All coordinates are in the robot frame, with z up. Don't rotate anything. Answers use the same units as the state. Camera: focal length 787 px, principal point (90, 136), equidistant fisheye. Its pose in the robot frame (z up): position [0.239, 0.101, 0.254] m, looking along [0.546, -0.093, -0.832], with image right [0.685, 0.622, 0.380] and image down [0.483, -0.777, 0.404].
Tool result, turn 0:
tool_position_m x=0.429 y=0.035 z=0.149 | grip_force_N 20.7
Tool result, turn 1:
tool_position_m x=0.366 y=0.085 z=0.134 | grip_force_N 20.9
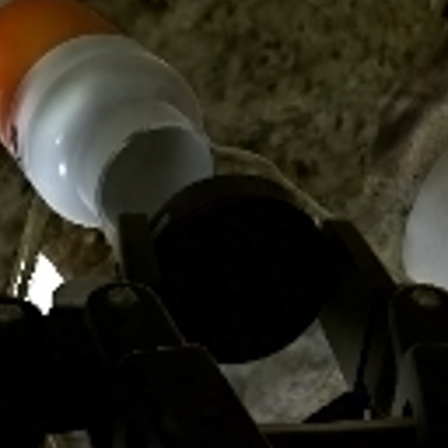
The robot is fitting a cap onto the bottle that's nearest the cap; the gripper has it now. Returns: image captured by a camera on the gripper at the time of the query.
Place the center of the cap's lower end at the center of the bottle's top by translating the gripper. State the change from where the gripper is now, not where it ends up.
x=-0.004 y=0.001 z=-0.030
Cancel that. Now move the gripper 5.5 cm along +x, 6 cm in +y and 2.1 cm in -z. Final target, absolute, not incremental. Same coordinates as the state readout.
x=0.421 y=0.145 z=0.113
